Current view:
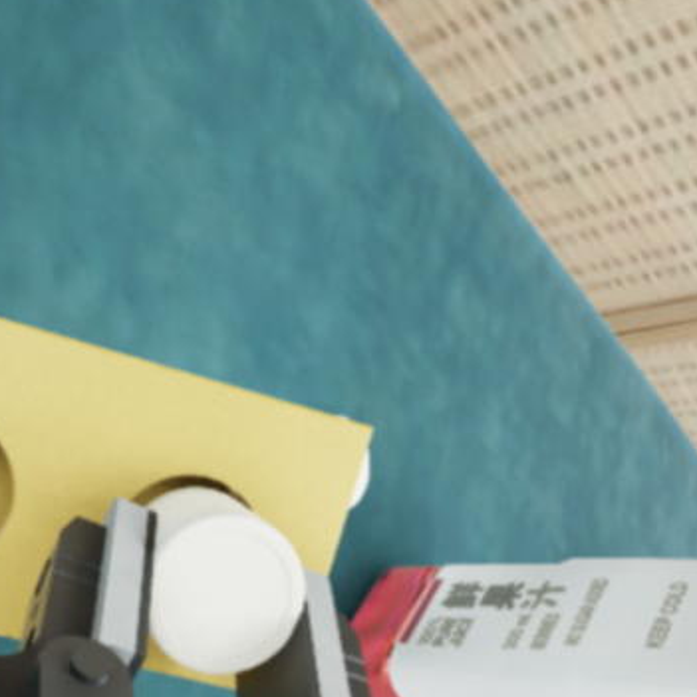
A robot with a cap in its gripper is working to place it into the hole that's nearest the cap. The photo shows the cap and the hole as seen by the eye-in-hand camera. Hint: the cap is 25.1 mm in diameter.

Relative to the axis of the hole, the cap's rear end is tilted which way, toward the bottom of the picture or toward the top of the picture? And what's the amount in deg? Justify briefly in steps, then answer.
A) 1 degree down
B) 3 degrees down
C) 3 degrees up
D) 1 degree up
Leading end at (192,558)
20 mm back along its center line: (217,587)
If it were straight, that would be at (210,581)
The difference has a component of 6.2 px toward the bottom of the picture
At about 6.31 px/mm, that's 6.2 / 6.31 = 1.0 mm
Its rear end leans asin(1.0 / 20) = 3° that way, so its leading end points toward the top of the picture
So: B
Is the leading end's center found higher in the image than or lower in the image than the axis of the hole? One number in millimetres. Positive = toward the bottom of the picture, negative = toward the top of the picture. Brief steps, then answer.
Leading end at (192,558), hole at (187,553)
Gap along the axis ≈ 6.2 mm
Pushed straight in, it lands at (187,552)
Its miss has a component of 0.8 px toward the top of the picture
Scale that way ≈ 5.47 px/mm
Offset = 0.8 / 5.47 = 0.1 mm
So: -0.1
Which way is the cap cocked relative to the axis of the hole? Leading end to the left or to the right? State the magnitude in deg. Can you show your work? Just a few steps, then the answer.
Leading end at (192,558)
20 mm back along its center line: (217,587)
If it were straight, that would be at (210,581)
The difference has a component of 6.9 px to the right
At about 6.36 px/mm, that's 6.9 / 6.36 = 1.1 mm
Its rear end leans asin(1.1 / 20) = 3° that way, so its leading end points to the left
So: 3 degrees left
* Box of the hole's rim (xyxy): [109, 475, 264, 629]
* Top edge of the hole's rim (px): (187,474)
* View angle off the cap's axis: 17 degrees
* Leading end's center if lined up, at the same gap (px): (192,559)
